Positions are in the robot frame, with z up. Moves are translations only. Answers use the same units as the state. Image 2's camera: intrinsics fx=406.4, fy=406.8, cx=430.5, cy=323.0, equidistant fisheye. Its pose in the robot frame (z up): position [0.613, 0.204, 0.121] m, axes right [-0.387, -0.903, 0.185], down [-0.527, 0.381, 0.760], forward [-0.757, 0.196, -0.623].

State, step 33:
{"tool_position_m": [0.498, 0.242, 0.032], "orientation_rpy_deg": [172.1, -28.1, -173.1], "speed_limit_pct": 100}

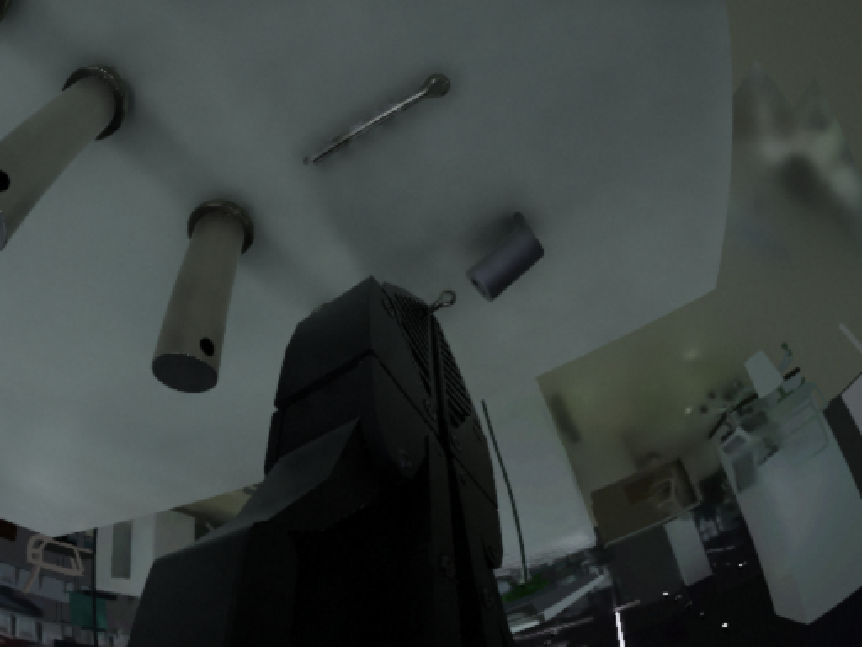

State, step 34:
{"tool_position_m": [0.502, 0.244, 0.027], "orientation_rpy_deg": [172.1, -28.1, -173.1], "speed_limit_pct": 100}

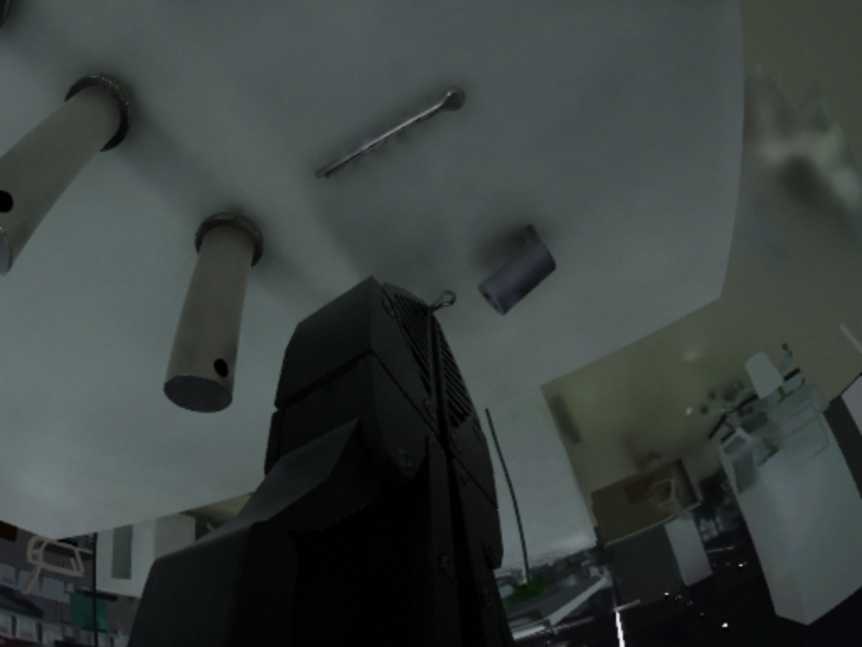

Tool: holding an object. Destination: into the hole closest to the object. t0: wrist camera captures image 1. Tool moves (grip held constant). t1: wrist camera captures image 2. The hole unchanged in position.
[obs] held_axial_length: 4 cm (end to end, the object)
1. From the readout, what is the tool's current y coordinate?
0.244
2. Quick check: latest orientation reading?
[172.1, -28.1, -173.1]
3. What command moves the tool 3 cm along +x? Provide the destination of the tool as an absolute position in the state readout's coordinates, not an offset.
[0.532, 0.244, 0.027]
